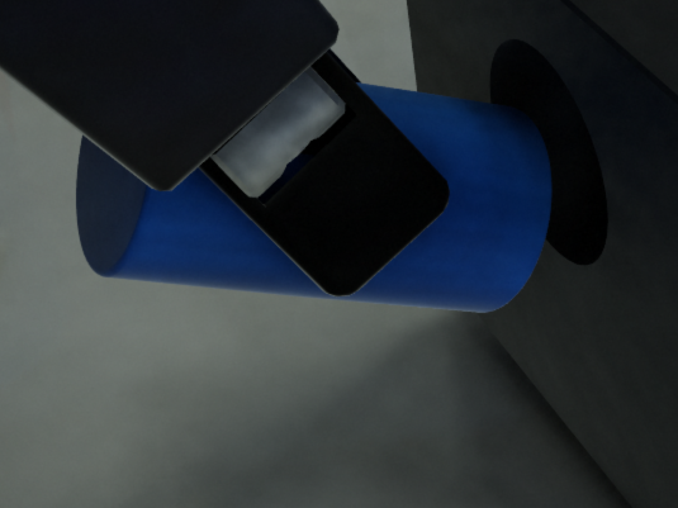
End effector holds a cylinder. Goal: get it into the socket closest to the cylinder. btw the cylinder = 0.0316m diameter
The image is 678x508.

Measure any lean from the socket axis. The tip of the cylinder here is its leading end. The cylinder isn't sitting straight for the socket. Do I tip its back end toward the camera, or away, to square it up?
Away
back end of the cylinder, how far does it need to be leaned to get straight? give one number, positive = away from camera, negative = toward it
+15°
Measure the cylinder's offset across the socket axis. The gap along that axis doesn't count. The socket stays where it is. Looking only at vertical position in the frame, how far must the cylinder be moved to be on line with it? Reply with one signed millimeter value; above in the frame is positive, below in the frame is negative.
+5 mm
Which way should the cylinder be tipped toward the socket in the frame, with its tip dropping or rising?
rising
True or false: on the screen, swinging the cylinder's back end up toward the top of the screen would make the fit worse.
True
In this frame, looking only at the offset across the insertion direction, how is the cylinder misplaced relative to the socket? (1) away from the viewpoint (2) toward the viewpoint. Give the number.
1
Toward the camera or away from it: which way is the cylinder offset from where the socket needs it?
Away
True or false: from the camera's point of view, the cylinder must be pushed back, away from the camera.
False
